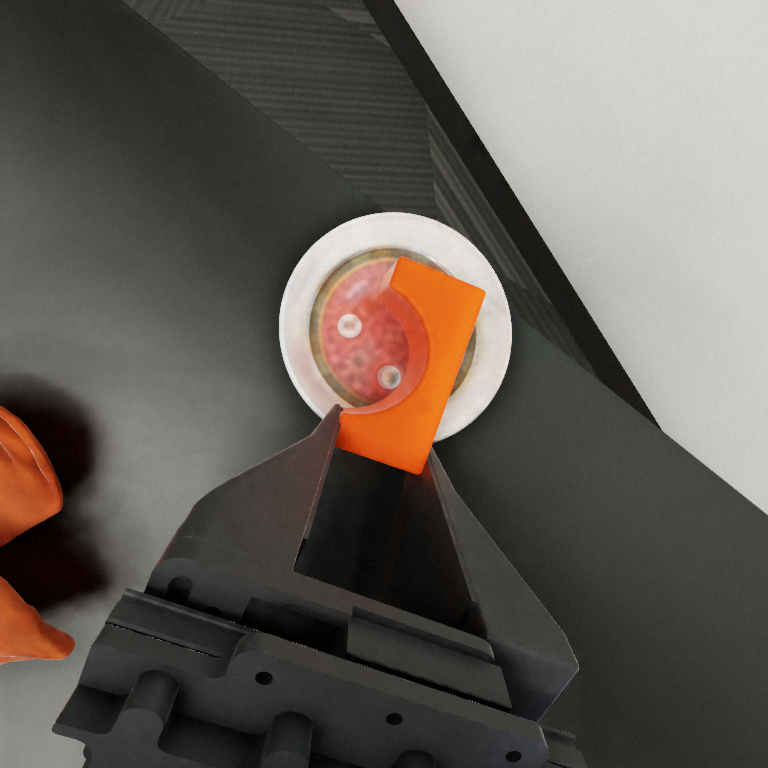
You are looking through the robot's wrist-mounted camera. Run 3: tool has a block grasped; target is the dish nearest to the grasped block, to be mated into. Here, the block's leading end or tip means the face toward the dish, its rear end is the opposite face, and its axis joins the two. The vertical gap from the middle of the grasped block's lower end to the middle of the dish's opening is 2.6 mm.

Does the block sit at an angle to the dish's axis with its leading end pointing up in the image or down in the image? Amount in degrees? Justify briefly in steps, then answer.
Leading end at [393, 367]
20 mm back along its center line: [404, 366]
If it were straight, that would be at [405, 362]
The difference has a component of 4.2 px down in the image
At about 3.14 px/mm, that's 4.2 / 3.14 = 1.3 mm
Its rear end leans asin(1.3 / 20) = 4° that way, so its leading end points up in the image
So: Up, 4°

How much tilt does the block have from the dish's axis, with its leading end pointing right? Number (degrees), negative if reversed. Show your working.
Leading end at [393, 367]
20 mm back along its center line: [404, 366]
If it were straight, that would be at [405, 362]
The difference has a component of 0.6 px left
At about 3.08 px/mm, that's 0.6 / 3.08 = 0.2 mm
Its rear end leans asin(0.2 / 20) = 1° that way, so its leading end points right
So: +1

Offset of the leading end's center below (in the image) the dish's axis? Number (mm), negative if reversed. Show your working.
Leading end at [393, 367], dish at [400, 329]
Gap along the axis ≈ 2.6 mm
Pushed straight in, it lands at [392, 367]
Its miss has a component of 38.8 px down in the image
Scale that way ≈ 2.74 px/mm
Offset = 38.8 / 2.74 = 14.2 mm
So: +14.2

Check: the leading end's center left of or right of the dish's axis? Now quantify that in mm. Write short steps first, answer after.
Leading end at [393, 367], dish at [400, 329]
Gap along the axis ≈ 2.6 mm
Pushed straight in, it lands at [392, 367]
Its miss has a component of 8.5 px left
Scale that way ≈ 2.7 px/mm
Offset = 8.5 / 2.7 = 3.1 mm
So: Left, 3.1 mm
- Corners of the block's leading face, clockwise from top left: [384, 273], [458, 303], [402, 460], [325, 433]
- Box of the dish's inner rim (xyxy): [285, 218, 507, 442]
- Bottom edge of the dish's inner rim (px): [400, 443]
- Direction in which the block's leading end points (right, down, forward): [-0.16, -0.02, 0.99]
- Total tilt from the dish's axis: 4°
